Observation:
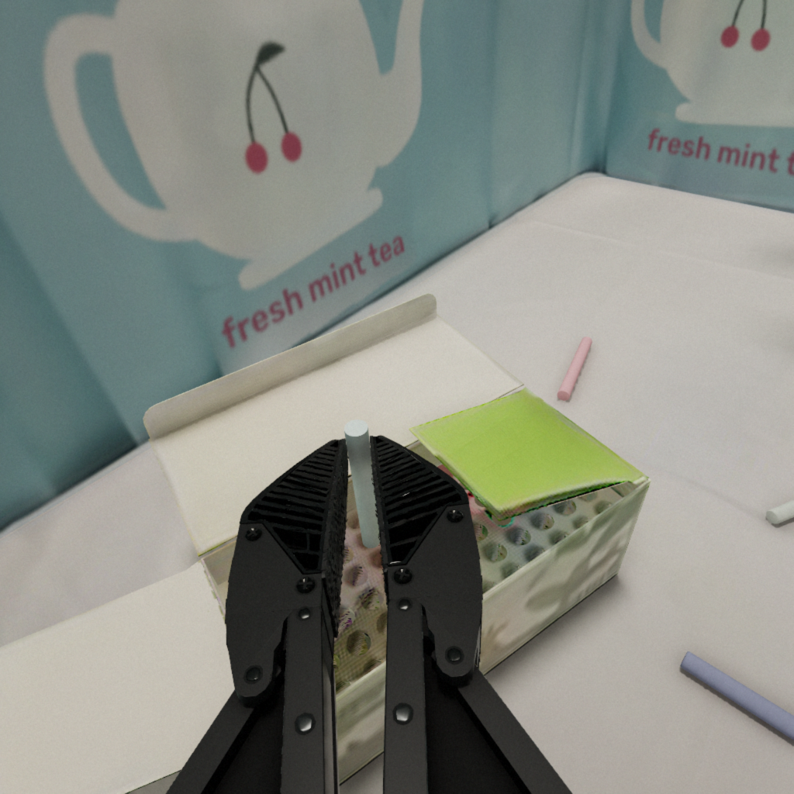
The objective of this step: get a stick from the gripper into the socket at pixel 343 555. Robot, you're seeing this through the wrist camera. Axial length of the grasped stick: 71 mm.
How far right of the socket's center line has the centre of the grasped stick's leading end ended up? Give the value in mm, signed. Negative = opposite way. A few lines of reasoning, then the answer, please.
Lower end at [371, 541], socket at [343, 555]
Gap along the axis ≈ 0.6 mm
Pushed straight in, it lands at [371, 541]
Its miss has a component of 29.9 px right
Scale that way ≈ 2.3 px/mm
Offset = 29.9 / 2.3 = 13.0 mm
So: 13.0
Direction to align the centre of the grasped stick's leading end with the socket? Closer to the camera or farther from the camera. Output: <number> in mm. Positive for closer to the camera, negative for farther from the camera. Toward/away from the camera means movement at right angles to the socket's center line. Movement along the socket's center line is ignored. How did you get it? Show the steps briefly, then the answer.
Lower end at [371, 541], socket at [343, 555]
Gap along the axis ≈ 0.6 mm
Pushed straight in, it lands at [371, 541]
Its miss has a component of 6.3 px farther from the camera
Scale that way ≈ 1.94 px/mm
Offset = 6.3 / 1.94 = 3.2 mm
So: 3.2
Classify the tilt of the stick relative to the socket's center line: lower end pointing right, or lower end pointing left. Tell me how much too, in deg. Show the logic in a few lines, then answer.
Lower end at [371, 541]
50 mm back along its center line: [361, 466]
If it were straight, that would be at [357, 465]
The difference has a component of 3.5 px right
At about 2.63 px/mm, that's 3.5 / 2.63 = 1.3 mm
Its top leans asin(1.3 / 50) = 1° that way, so its lower end points left
So: left, 1 degree
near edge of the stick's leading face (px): [373, 548]
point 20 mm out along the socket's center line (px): [337, 528]
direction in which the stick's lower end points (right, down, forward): [0.05, 0.75, 0.66]
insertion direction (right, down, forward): [0.08, 0.75, 0.66]
